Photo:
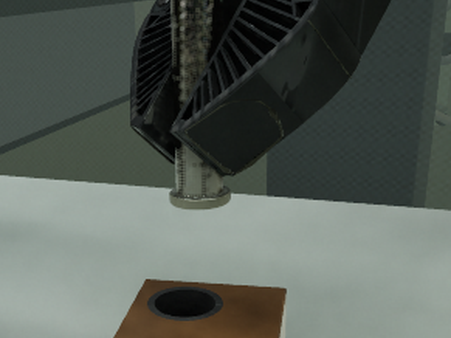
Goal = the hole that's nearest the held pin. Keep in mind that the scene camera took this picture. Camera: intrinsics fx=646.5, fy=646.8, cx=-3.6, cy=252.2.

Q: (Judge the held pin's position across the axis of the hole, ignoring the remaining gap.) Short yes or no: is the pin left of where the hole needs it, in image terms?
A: No

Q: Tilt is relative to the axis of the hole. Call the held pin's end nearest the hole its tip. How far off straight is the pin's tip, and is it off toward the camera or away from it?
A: 2.1°, toward the camera

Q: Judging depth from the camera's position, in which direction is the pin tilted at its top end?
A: Away from the camera's position
